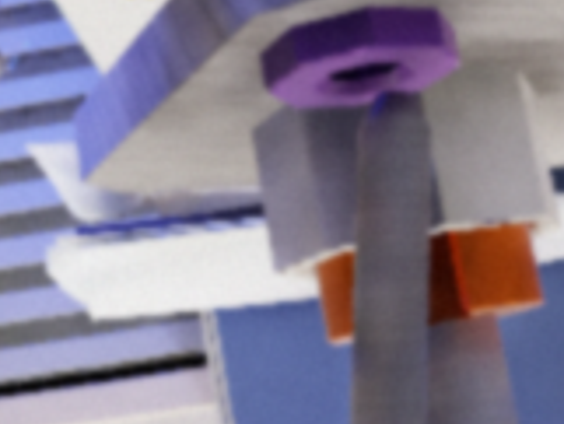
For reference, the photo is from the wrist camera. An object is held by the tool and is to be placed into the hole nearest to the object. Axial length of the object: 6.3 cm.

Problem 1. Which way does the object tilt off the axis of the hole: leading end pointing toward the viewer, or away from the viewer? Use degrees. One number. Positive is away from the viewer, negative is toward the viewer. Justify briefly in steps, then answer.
If it were straight, the object would be seen about 75° from end-on
It's seen about 75° from end-on
Its back end leans 75 - 75 = 0°
Answer: 0
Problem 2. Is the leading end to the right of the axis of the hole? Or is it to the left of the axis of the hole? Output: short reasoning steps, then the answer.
Leading end at [396, 94], hole at [364, 79]
Gap along the axis ≈ 2.2 mm
Pushed straight in, it lands at [392, 72]
Its miss has a component of 28.9 px to the right
Scale that way ≈ 10.31 px/mm
Offset = 28.9 / 10.31 = 2.8 mm
Answer: Right
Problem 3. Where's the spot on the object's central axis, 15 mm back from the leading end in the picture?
[391, 249]
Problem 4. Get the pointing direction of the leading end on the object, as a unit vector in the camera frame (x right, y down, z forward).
[0.01, -0.98, 0.21]
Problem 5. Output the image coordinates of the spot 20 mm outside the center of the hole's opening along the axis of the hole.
[400, 282]
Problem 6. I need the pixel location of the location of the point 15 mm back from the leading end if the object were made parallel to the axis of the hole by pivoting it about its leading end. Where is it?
[424, 247]
